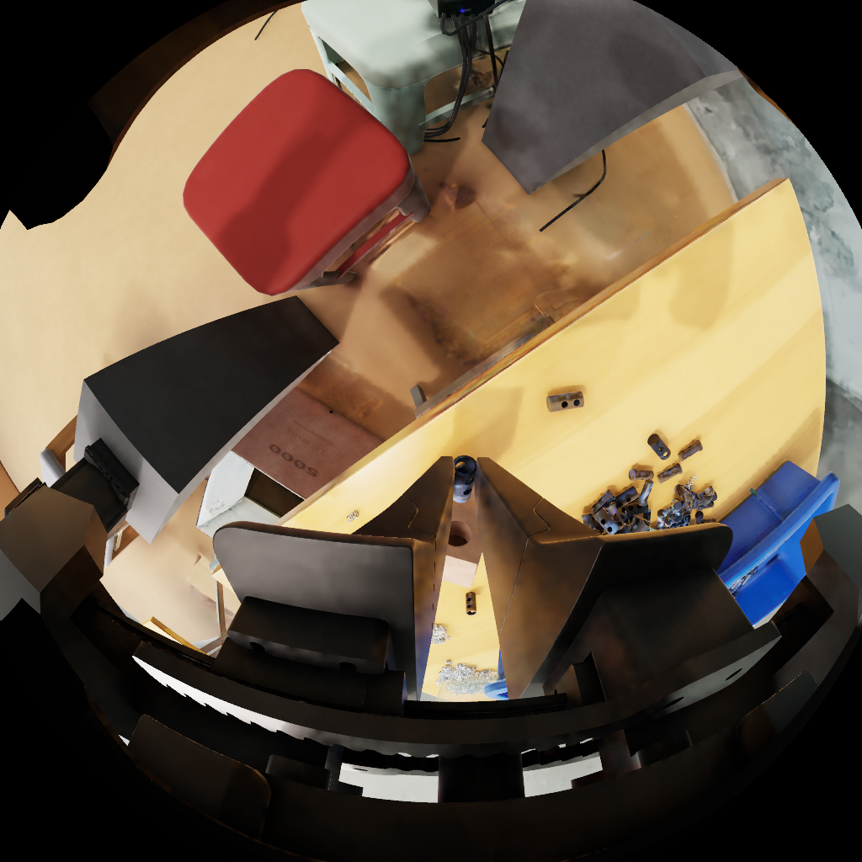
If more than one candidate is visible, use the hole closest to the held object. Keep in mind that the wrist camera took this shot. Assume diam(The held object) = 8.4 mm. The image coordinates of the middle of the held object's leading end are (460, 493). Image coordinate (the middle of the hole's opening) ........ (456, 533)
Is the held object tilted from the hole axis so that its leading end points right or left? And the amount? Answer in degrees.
1° left
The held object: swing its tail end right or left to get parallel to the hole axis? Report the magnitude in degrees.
1° left
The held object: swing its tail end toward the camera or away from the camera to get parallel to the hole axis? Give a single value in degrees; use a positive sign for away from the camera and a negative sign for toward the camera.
8
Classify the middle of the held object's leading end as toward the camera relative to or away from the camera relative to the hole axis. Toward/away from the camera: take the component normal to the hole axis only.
Away
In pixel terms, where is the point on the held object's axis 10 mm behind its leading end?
(462, 478)
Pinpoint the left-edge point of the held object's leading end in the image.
(449, 492)
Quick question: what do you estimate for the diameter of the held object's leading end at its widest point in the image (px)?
23
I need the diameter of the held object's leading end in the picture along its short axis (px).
19
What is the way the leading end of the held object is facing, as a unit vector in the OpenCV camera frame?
[0.00, 0.66, 0.75]
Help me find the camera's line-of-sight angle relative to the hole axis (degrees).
32
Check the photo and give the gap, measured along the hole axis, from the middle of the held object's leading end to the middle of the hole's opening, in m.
0.014
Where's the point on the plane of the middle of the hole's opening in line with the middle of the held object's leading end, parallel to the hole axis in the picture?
(458, 514)
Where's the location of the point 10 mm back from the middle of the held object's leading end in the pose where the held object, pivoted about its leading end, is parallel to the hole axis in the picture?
(462, 475)
